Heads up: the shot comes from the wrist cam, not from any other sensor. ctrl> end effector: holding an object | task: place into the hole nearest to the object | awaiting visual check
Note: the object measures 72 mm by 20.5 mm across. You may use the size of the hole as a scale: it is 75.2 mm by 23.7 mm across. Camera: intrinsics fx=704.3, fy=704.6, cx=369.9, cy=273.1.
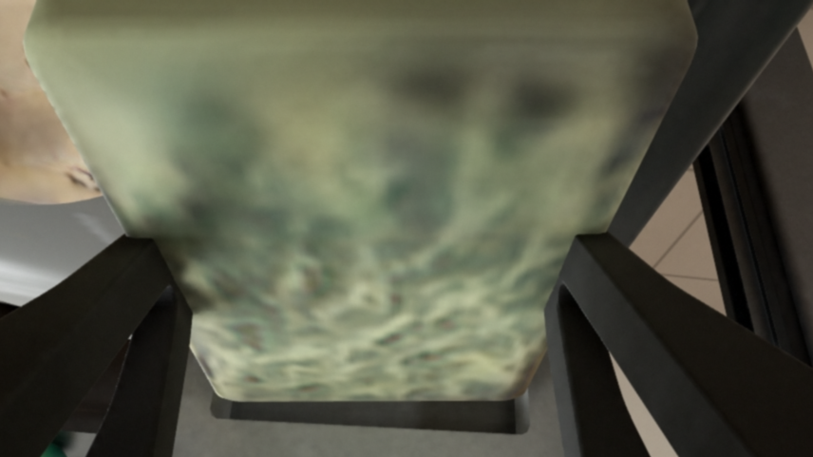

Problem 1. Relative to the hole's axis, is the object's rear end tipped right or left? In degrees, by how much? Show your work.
Leading end at [370, 363]
50 mm back along its center line: [367, 256]
If it were straight, that would be at [364, 253]
The difference has a component of 3.0 px right
At about 5.5 px/mm, that's 3.0 / 5.5 = 0.5 mm
Its rear end leans asin(0.5 / 50) = 1° that way, so its leading end points left
Final answer: Right, 1°
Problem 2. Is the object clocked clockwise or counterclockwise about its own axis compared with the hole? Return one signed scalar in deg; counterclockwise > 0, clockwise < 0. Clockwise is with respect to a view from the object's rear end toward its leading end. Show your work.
Across its leading end, its midline runs from [231, 364] to [510, 363]
Matched to the hole, that would run from [232, 356] to [511, 371]
So it's rolled about 3° counterclockwise
Final answer: 3
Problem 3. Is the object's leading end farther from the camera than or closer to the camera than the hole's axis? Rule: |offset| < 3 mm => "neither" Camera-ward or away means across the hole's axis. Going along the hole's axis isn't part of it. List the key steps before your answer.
Leading end at [370, 363], hole at [370, 379]
Gap along the axis ≈ 0.8 mm
Pushed straight in, it lands at [370, 364]
Its miss has a component of 14.0 px farther from the camera
Scale that way ≈ 3.83 px/mm
Offset = 14.0 / 3.83 = 3.7 mm
Final answer: Farther
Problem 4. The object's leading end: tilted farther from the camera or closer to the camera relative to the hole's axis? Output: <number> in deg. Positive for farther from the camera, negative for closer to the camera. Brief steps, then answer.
If it were straight, the object would be seen about 24° from end-on
It's seen about 23° from end-on
Its rear end leans 24 - 23 = 1° closer to the camera, so its leading end points farther from the camera
Final answer: 1
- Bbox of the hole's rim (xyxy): [208, 327, 530, 435]
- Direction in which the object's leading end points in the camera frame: [0.01, 0.50, 0.87]
